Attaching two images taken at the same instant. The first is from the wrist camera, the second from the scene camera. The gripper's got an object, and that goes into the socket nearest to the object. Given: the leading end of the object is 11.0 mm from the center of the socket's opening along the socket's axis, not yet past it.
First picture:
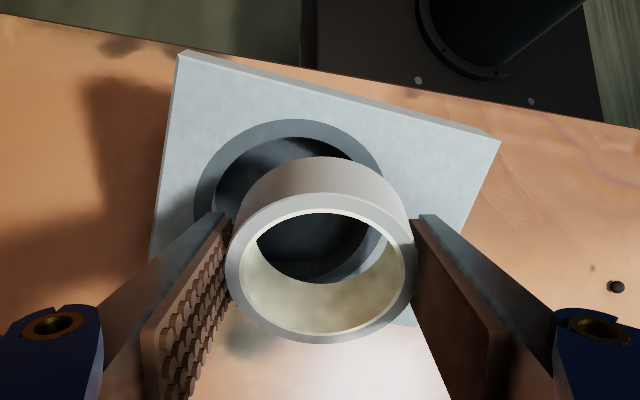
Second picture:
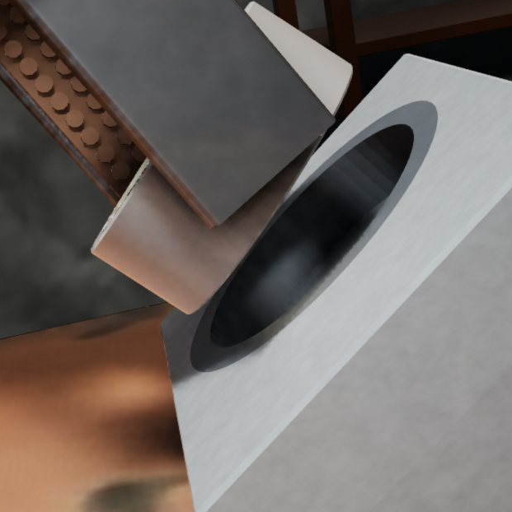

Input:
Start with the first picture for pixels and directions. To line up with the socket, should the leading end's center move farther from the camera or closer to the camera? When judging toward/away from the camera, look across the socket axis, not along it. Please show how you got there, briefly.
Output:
The first picture: leading end at [321, 232], socket at [293, 214]
The second picture: leading end at [268, 191], socket at [307, 234]
Let g be the gap along the axis, d the offset away from the first picture's camera, and s the offset to the right in the first picture
s ≈ 6.6 mm
In the first picture it looks 6.1 mm out along the axis: 0.44 g + 0.89 d - 0.05 s = 6.1
In the second picture it looks 9.0 mm out along the axis: 0.97 g - 0.1 d - 0.23 s = 9.0
Solving: g = 11.0 mm, d = 1.8 mm
=> closer
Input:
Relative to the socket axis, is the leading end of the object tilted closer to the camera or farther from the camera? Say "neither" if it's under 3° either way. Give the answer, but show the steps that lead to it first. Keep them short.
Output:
Leading end at [321, 232]
10 mm back along its center line: [321, 256]
If it were straight, that would be at [327, 252]
The difference has a component of 3.1 px farther from the camera
At about 3.41 px/mm, that's 3.1 / 3.41 = 0.9 mm
Its back end leans asin(0.9 / 10) = 5° that way, so its leading end points closer to the camera
=> closer
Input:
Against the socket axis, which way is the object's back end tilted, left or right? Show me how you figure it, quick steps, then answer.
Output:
Leading end at [321, 232]
10 mm back along its center line: [321, 256]
If it were straight, that would be at [327, 252]
The difference has a component of 5.9 px left
At about 4.0 px/mm, that's 5.9 / 4.0 = 1.5 mm
Its back end leans asin(1.5 / 10) = 9° that way, so its leading end points right
=> left
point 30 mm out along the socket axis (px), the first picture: [303, 272]
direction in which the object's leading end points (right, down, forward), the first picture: [0.00, -0.51, 0.86]
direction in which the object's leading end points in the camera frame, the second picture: [0.84, 0.54, 0.03]
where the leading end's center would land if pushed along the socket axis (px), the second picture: [320, 236]
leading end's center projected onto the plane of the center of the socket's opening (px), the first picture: [316, 215]
